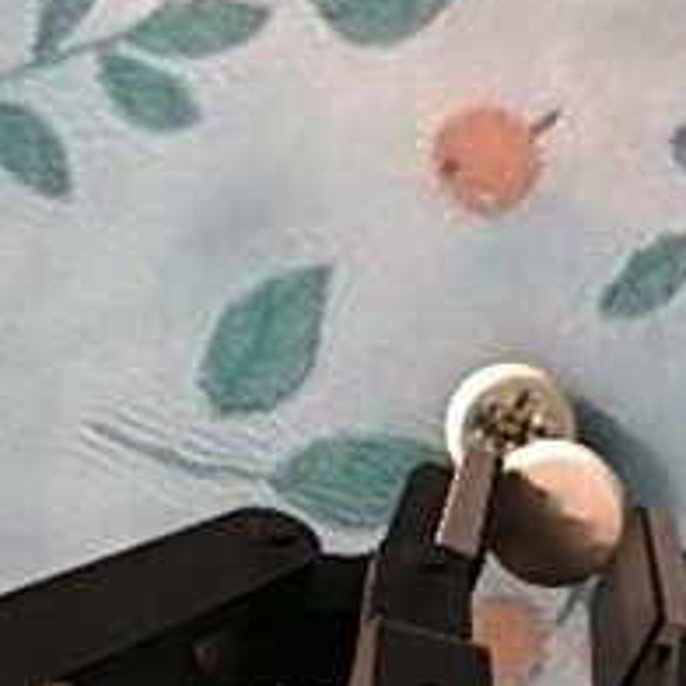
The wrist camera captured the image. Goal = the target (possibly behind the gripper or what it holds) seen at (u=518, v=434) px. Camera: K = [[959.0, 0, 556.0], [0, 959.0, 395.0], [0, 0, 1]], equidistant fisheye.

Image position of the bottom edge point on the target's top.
(518, 496)
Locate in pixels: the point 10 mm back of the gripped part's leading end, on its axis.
(555, 523)
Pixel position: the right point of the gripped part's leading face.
(619, 504)
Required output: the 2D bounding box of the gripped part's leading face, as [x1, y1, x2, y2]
[483, 439, 619, 570]
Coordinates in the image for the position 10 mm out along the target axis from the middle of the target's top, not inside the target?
(530, 446)
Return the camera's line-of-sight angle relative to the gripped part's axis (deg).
17°
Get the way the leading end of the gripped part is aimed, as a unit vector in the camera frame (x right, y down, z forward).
[-0.07, -0.17, 0.98]
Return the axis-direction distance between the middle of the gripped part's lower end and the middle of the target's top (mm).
13.5 mm
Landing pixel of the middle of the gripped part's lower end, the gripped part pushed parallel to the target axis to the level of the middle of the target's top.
(533, 486)
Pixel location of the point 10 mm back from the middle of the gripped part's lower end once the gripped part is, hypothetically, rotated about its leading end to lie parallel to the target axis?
(567, 522)
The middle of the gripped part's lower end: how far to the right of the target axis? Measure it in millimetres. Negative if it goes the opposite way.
2.9
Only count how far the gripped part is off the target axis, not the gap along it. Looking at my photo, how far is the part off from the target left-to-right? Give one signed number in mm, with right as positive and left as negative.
+2.9 mm
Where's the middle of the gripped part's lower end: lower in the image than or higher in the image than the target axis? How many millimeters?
lower, 10.2 mm
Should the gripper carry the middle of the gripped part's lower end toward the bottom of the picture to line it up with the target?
no
